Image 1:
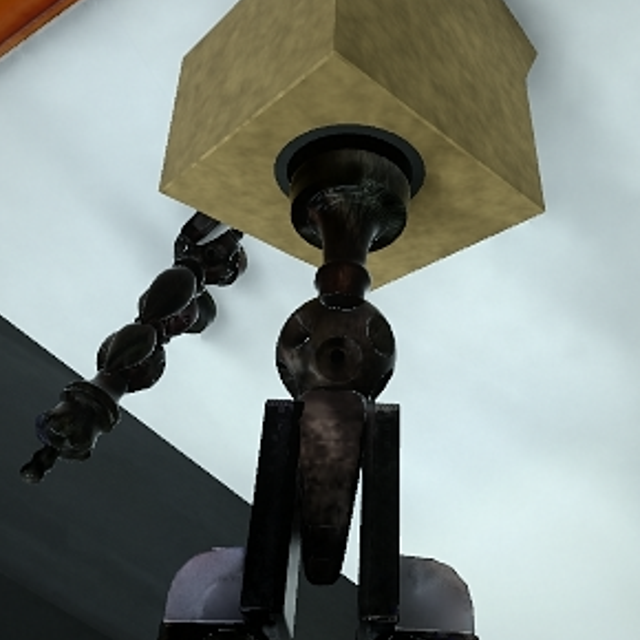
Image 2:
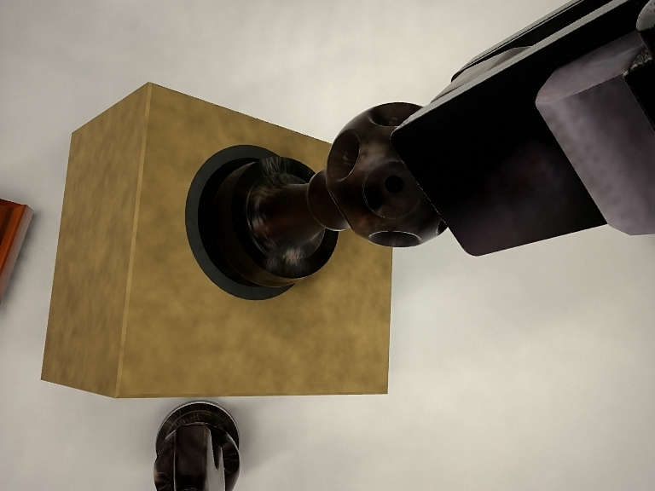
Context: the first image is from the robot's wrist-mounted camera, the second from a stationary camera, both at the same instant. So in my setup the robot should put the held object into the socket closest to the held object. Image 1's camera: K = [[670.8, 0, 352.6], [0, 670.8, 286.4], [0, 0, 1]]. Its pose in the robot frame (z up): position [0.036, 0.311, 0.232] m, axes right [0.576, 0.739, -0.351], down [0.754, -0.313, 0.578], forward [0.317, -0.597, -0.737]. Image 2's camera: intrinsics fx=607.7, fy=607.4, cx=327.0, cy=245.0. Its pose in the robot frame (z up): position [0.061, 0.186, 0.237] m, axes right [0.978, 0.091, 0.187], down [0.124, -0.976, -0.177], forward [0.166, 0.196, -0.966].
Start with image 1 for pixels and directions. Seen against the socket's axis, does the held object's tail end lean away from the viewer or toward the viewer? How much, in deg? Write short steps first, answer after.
Leading end at (349, 191)
50 mm back along its center line: (341, 366)
If it were straight, that would be at (346, 380)
The difference has a component of 12.0 px toward the viewer
At about 1.72 px/mm, that's 12.0 / 1.72 = 7.0 mm
Its tail end leans asin(7.0 / 50) = 8° that way, so its leading end points away from the viewer
=> toward, 8°
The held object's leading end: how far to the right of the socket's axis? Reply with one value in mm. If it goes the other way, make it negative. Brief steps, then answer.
Leading end at (349, 191), socket at (349, 175)
Gap along the axis ≈ 3.8 mm
Pushed straight in, it lands at (350, 179)
Its miss has a component of 0.5 px to the right
Scale that way ≈ 3.97 px/mm
Offset = 0.5 / 3.97 = 0.1 mm
=> +0.1
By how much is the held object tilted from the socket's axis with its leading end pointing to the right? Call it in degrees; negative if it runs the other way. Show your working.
Leading end at (349, 191)
50 mm back along its center line: (341, 366)
If it were straight, that would be at (346, 380)
The difference has a component of 5.2 px to the left
At about 4.75 px/mm, that's 5.2 / 4.75 = 1.1 mm
Its tail end leans asin(1.1 / 50) = 1° that way, so its leading end points to the right
=> +1
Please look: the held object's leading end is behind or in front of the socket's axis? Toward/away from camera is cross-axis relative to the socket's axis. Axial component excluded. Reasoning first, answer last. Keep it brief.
Image 1: leading end at (349, 191), socket at (349, 175)
Image 2: leading end at (268, 225), socket at (255, 222)
Let g be the gap along the axis, d the offset away from image 1's camera, and s the offset to the right in image 1
s ≈ 0.1 mm
In image 1 it looks 4.0 mm out along the axis: 0.79 g + 0.61 d = 4.0
In image 2 it looks 1.3 mm across the axis (down is positive): 0.91 d - 0.41 s = 1.3
Solving: g = 3.9 mm, d = 1.5 mm
=> behind
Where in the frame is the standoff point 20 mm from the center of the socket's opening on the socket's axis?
(348, 243)
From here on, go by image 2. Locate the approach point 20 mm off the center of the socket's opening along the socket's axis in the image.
(308, 211)
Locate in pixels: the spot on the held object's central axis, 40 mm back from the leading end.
(374, 178)
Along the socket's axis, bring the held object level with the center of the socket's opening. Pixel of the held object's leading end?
(259, 226)
